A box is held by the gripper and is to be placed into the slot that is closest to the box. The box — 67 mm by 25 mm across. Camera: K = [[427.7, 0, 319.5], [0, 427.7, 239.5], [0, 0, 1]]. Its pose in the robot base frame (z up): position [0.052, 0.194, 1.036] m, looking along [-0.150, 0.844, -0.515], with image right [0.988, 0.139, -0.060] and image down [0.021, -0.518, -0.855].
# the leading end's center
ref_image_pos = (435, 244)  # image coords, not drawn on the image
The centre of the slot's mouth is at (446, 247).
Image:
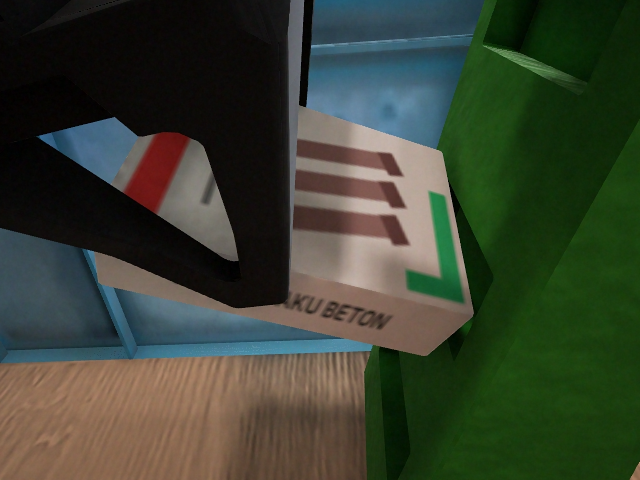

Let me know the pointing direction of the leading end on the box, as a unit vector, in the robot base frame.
[0.92, 0.16, -0.37]

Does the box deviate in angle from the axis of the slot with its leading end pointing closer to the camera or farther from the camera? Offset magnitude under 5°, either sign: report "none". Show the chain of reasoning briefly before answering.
If it were straight, the box would be seen about 73° from end-on
It's seen about 64° from end-on
Its tail end leans 73 - 64 = 9° closer to the camera, so its leading end points farther from the camera
Final answer: farther

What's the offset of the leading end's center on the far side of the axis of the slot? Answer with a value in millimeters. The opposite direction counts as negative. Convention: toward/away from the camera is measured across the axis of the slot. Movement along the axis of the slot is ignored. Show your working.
Leading end at (435, 244), slot at (446, 247)
Gap along the axis ≈ 3.7 mm
Pushed straight in, it lands at (446, 246)
Its miss has a component of 0.3 px closer to the camera
Scale that way ≈ 1.01 px/mm
Offset = 0.3 / 1.01 = 0.3 mm
Final answer: -0.3

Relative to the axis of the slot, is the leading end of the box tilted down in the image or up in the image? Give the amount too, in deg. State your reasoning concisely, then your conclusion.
Leading end at (435, 244)
50 mm back along its center line: (285, 202)
If it were straight, that would be at (281, 216)
The difference has a component of 14.0 px up in the image
At about 3.25 px/mm, that's 14.0 / 3.25 = 4.3 mm
Its tail end leans asin(4.3 / 50) = 5° that way, so its leading end points down in the image
Final answer: 5° down

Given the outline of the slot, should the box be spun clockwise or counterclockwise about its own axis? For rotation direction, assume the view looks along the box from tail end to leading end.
counterclockwise

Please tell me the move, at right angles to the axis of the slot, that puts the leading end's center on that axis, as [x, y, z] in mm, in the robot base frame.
[-0.1, 0.1, -0.4]
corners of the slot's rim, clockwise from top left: (441, 165), (494, 277), (453, 362), (419, 230)
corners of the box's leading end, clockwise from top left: (443, 150), (476, 316), (426, 358), (410, 199)
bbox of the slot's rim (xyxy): [419, 165, 494, 362]
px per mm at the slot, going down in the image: 3.1
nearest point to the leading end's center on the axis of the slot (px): (435, 245)
